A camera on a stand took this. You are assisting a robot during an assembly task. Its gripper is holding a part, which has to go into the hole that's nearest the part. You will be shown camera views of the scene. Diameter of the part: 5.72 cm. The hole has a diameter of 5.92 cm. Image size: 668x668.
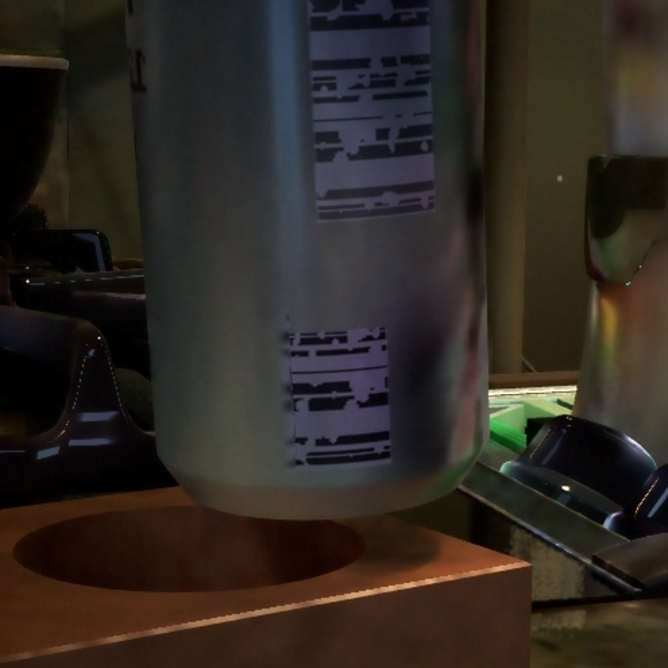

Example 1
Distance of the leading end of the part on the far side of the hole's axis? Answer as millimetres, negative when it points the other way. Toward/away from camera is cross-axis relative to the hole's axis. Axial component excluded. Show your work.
Leading end at (325, 478), hole at (191, 544)
Gap along the axis ≈ 10.1 mm
Pushed straight in, it lands at (325, 534)
Its miss has a component of 9.2 px away from the camera
Scale that way ≈ 1.41 px/mm
Offset = 9.2 / 1.41 = 6.5 mm
So: +6.5
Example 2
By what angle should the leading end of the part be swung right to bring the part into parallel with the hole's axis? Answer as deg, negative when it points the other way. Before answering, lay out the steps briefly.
Leading end at (325, 478)
50 mm back along its center line: (312, 190)
If it were straight, that would be at (326, 187)
The difference has a component of 15.5 px left
At about 5.98 px/mm, that's 15.5 / 5.98 = 2.6 mm
Its rear end leans asin(2.6 / 50) = 3° that way, so its leading end points right
So: -3
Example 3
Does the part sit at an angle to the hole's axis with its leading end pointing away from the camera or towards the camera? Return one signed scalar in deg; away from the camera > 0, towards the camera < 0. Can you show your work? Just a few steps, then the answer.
If it were straight, the part would be seen about 78° from end-on
It's seen about 74° from end-on
Its rear end leans 78 - 74 = 4° towards the camera, so its leading end points away from the camera
So: +4
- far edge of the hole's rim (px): (197, 505)
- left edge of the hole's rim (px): (14, 546)
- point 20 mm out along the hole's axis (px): (190, 429)
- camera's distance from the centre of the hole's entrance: 30.9 cm
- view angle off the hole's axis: 76°
